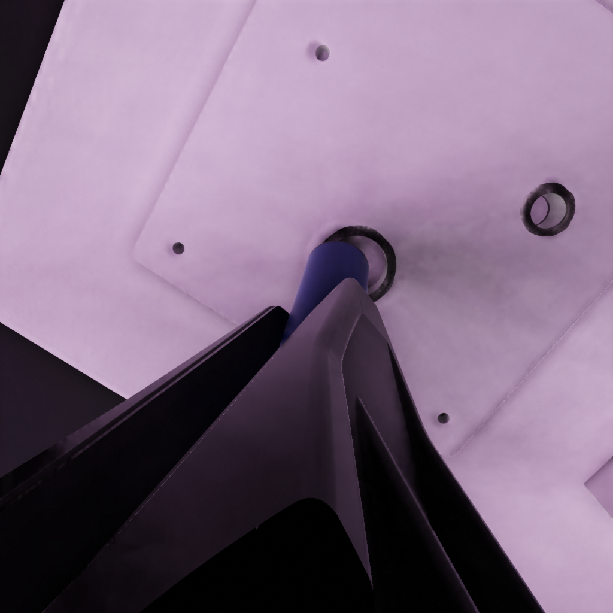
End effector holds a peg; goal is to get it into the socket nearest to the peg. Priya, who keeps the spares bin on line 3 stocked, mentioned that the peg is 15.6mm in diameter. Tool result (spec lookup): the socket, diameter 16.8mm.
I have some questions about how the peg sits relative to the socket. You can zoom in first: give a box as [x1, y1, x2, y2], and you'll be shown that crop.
[270, 190, 450, 370]
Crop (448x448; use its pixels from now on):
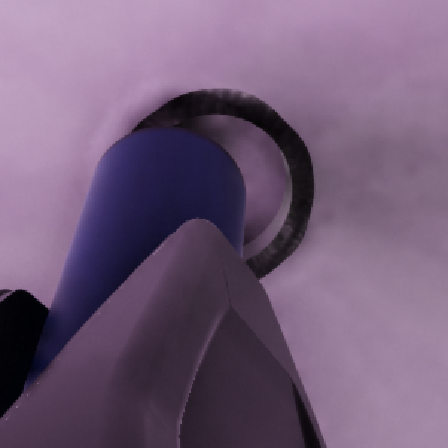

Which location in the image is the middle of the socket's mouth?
(213, 193)

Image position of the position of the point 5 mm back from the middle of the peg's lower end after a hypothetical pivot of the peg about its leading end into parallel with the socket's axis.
(167, 202)

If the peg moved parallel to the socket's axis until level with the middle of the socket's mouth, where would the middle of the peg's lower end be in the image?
(169, 183)

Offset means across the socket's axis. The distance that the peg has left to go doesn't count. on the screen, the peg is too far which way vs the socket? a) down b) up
b

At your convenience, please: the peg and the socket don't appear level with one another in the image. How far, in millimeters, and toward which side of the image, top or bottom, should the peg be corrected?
Toward the bottom, 1.0 mm

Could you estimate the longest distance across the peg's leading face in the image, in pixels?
155

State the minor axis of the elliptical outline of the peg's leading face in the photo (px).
133

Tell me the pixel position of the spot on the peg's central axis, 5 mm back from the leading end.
(163, 219)

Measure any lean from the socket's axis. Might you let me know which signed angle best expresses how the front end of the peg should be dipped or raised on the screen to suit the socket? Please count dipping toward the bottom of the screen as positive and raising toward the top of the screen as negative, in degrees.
+20.8°

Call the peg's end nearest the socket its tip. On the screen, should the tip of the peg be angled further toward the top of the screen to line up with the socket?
No

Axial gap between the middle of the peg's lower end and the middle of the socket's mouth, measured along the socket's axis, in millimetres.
Unclear when looking along the axis: roughly 1 to 12 mm. A side view would settle it.

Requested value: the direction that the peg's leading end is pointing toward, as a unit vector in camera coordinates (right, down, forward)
[0.16, -0.58, 0.80]

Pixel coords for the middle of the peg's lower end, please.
(168, 194)

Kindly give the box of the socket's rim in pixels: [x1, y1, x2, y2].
[135, 114, 292, 269]
